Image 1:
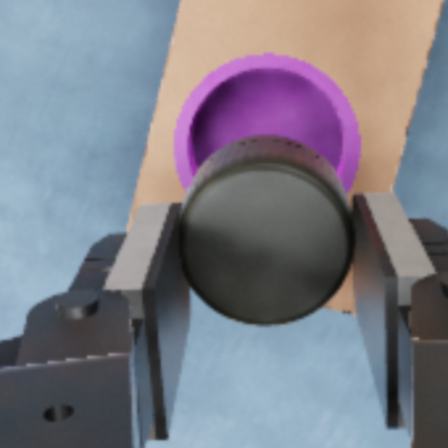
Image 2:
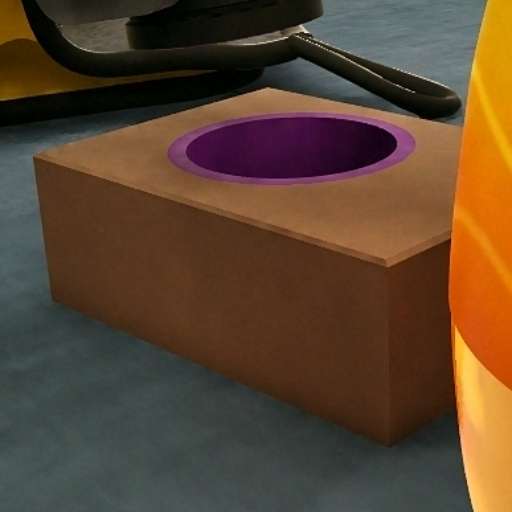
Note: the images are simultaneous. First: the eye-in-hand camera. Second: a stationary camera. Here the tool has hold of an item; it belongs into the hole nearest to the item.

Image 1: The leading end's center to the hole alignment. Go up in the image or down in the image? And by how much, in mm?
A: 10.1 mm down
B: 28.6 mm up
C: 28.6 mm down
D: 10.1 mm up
D
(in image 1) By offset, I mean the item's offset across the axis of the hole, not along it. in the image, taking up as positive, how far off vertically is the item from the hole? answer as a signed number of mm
-10.1 mm
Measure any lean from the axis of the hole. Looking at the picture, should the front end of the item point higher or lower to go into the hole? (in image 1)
lower
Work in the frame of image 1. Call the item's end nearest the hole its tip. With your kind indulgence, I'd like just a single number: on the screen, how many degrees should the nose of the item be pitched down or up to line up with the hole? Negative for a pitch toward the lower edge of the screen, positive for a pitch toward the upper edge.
-8.3°
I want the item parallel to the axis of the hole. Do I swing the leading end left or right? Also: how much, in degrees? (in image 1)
left, 0.4°
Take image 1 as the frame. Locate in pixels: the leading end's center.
(266, 213)
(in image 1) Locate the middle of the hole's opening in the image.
(267, 147)
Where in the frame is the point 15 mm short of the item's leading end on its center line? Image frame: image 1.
(265, 242)
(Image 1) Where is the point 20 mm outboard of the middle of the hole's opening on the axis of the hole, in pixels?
(266, 159)
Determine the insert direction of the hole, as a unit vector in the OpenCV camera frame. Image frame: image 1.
[0.01, -0.11, 0.99]
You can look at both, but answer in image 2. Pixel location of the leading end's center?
(227, 31)
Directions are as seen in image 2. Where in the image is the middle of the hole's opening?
(291, 145)
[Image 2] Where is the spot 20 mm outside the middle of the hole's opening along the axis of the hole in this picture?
(285, 8)
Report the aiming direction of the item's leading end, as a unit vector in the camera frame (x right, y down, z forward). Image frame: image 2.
[0.16, 0.93, 0.32]
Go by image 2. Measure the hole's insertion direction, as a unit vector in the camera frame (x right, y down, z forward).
[0.03, 0.92, 0.40]
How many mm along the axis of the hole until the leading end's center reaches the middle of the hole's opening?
16.1 mm
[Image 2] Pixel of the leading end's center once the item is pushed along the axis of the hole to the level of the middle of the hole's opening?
(233, 137)
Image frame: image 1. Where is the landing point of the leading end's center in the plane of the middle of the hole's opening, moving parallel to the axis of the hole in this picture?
(267, 198)
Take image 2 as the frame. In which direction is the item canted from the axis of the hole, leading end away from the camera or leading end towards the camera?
towards
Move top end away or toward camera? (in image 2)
toward
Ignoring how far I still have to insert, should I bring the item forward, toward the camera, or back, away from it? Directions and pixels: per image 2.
I should bring it forward.
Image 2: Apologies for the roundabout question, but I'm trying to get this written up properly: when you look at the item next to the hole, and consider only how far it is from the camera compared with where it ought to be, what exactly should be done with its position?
Move it closer to the camera
